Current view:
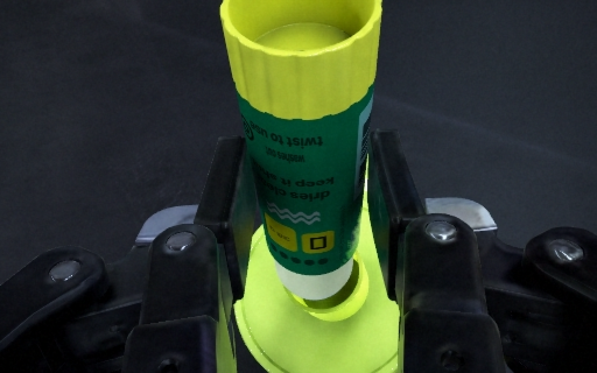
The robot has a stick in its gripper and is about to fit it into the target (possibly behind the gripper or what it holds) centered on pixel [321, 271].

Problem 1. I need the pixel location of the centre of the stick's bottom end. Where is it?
[314, 268]
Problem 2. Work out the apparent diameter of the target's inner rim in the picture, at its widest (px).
76 px
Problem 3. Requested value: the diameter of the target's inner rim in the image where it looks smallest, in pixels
73 px
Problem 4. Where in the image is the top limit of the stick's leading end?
[314, 237]
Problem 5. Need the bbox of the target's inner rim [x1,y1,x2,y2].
[284, 234, 359, 309]
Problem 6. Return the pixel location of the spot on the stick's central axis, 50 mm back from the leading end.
[310, 187]
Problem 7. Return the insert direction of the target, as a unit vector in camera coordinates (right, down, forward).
[0.21, 0.34, 0.92]
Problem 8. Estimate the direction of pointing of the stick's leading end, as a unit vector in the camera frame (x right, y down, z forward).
[0.05, 0.58, 0.81]
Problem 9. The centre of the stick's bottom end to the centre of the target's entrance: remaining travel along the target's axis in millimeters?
Unclear from nearly end-on: roughly 0 to 15 mm. A look from the side would settle it.
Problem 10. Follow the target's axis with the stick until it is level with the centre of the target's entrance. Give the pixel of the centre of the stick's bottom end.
[317, 271]
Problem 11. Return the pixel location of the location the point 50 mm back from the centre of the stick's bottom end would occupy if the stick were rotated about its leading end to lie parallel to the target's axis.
[280, 231]
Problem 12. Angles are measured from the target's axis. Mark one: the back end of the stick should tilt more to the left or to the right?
left
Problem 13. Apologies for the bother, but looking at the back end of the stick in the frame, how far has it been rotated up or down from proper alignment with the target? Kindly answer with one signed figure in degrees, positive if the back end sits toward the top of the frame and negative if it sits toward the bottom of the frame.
+14.9°
